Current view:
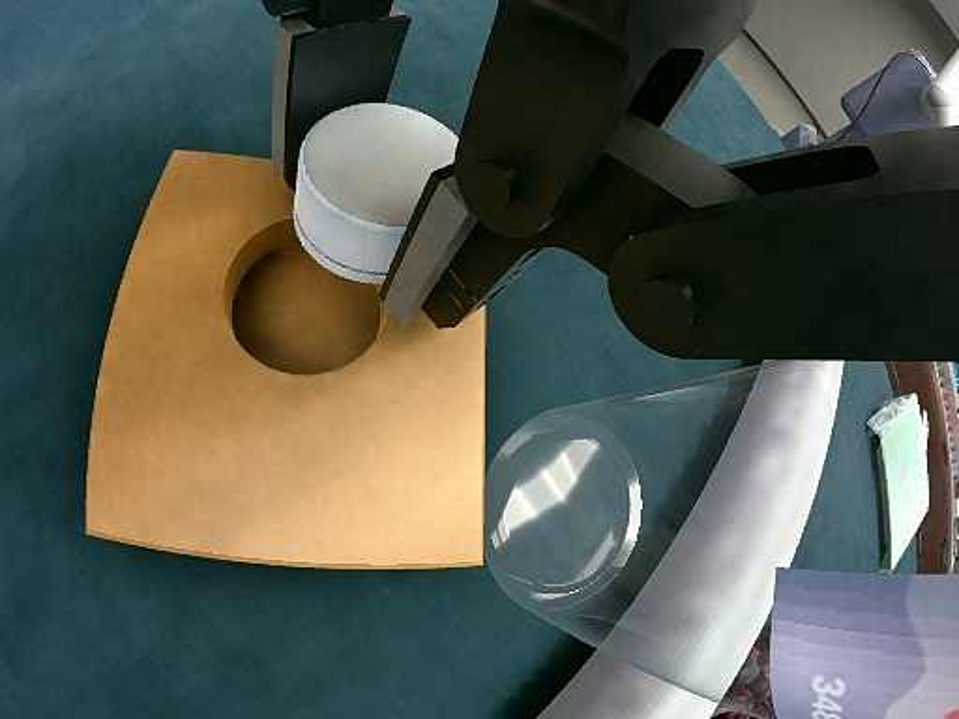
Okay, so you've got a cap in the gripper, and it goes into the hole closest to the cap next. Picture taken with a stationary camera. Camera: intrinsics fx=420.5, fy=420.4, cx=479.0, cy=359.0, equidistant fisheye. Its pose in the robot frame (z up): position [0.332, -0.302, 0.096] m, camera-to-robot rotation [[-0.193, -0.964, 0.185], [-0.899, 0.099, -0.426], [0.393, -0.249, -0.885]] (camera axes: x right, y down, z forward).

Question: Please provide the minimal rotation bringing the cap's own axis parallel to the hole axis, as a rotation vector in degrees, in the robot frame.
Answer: [0, -4, 0]
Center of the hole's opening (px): [307, 289]

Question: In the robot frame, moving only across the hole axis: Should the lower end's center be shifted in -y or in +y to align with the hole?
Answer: +y

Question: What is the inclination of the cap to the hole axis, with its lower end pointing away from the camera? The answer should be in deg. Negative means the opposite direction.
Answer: -4

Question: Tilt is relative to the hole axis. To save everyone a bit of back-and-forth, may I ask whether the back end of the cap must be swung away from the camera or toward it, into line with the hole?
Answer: Toward

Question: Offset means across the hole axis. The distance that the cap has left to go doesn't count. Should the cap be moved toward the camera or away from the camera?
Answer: toward the camera

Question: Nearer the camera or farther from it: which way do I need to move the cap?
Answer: Nearer the camera.

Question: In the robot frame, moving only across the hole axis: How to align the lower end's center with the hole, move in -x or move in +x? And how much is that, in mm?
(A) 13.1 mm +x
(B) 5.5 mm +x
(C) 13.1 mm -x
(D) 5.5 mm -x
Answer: C
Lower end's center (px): [372, 215]

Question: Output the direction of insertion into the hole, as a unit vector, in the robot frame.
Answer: [0.00, 0.00, -1.00]
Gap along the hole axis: 5.8 mm
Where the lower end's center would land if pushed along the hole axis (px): [368, 230]
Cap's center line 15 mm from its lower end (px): [389, 165]

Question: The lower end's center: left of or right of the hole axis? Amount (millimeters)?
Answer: Right, 9.9 mm

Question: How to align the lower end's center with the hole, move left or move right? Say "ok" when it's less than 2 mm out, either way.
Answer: Left
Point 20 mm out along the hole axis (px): [310, 237]
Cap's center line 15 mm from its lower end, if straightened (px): [388, 169]
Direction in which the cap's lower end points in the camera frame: [-0.39, 0.32, 0.87]
